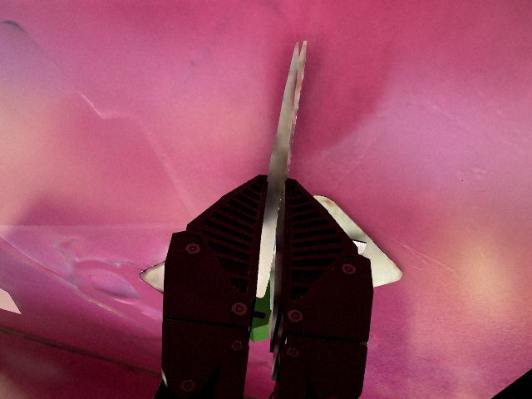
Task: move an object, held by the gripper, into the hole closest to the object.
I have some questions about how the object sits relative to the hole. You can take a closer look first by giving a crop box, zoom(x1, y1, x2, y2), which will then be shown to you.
zoom(200, 230, 300, 330)
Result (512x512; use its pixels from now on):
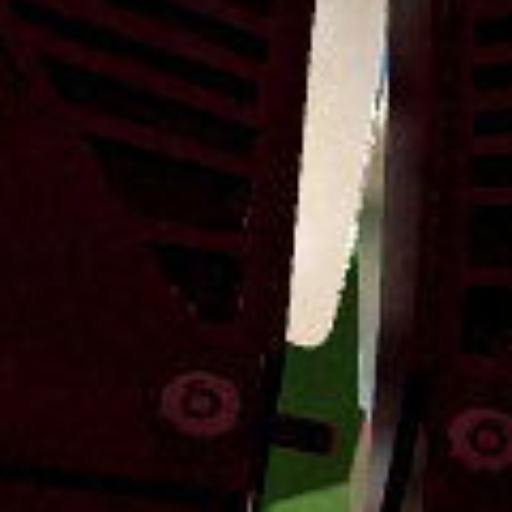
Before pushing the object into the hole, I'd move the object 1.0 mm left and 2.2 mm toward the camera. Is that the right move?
Not yet. Tilt the object's back end 8° left and 4° toward the camera, pivoting on its leading end. Twist it 5° counterclockwise, as seen from its back end. Then make that move, and push it straight in.
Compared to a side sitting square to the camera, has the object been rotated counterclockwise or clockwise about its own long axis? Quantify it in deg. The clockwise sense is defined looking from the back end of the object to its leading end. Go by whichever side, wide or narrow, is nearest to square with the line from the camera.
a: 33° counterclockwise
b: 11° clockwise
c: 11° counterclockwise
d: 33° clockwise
b
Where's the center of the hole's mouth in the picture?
(290, 432)
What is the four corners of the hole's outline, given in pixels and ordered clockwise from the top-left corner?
(253, 408), (335, 425), (327, 456), (244, 439)
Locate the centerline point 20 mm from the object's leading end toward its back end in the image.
(315, 211)
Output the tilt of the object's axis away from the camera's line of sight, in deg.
35
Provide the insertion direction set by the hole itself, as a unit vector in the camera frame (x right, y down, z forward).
[0.02, 0.68, 0.74]
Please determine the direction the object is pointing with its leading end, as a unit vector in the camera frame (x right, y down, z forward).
[-0.12, 0.73, 0.68]
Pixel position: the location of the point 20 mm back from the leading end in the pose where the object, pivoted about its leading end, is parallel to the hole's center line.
(286, 224)
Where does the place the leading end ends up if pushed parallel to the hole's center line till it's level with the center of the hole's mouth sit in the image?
(298, 412)
